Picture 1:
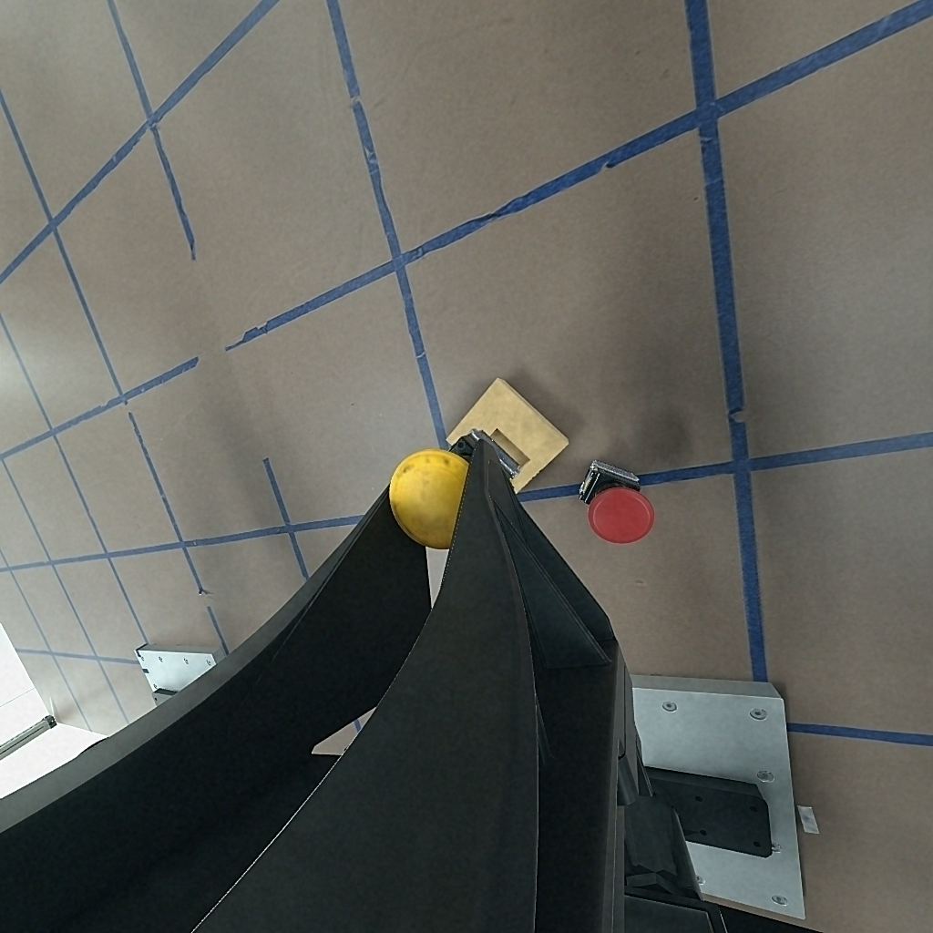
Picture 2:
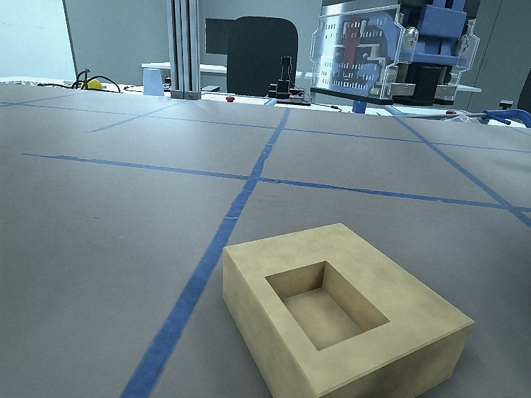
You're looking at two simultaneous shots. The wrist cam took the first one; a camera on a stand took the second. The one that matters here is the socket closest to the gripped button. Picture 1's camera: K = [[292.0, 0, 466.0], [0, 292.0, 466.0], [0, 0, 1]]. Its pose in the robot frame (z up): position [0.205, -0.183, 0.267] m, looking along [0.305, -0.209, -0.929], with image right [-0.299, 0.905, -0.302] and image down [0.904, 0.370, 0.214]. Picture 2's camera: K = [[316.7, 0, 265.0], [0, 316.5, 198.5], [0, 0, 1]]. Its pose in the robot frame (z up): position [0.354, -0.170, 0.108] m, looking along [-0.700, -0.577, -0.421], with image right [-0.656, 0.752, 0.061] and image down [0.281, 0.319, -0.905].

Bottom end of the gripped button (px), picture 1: (485,463)
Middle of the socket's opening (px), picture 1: (501,456)
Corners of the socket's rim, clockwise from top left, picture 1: (496,427), (530,459), (505,484), (473,454)
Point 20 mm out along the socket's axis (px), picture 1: (496,461)
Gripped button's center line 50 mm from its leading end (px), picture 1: (458,484)
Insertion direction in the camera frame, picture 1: [0.30, -0.21, 0.93]
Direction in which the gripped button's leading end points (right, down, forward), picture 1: [0.31, -0.19, 0.93]
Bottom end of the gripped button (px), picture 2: (376,98)
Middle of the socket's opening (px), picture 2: (322,297)
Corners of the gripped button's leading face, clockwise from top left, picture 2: (307,91), (371,92), (457,106), (384,106)
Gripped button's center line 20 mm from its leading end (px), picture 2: (390,24)
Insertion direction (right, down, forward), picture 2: [-0.06, 0.91, 0.42]
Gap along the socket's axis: 73 mm
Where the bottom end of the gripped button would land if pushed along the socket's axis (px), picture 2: (338,286)
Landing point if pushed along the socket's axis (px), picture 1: (506,446)
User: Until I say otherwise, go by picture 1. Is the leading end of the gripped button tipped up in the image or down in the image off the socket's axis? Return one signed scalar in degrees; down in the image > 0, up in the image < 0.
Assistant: 1.3
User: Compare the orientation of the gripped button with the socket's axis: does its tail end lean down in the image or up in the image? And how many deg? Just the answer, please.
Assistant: Up, 1.3°
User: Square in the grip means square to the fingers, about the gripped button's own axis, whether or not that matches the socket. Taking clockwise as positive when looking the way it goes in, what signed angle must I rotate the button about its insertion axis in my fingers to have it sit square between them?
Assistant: 24.7°
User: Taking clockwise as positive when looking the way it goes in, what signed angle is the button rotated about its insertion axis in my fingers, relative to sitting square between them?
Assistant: -24.7°
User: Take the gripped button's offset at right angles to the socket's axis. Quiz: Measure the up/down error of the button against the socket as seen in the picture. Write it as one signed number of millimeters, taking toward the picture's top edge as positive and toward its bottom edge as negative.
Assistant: +10 mm
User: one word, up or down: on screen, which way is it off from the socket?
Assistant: up
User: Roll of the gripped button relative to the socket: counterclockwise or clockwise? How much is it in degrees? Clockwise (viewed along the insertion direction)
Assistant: Counterclockwise, 0.2°
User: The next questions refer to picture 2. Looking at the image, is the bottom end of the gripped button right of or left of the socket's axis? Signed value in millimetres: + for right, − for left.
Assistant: 5
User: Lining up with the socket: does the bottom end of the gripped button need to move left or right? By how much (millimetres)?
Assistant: Left, 5 mm
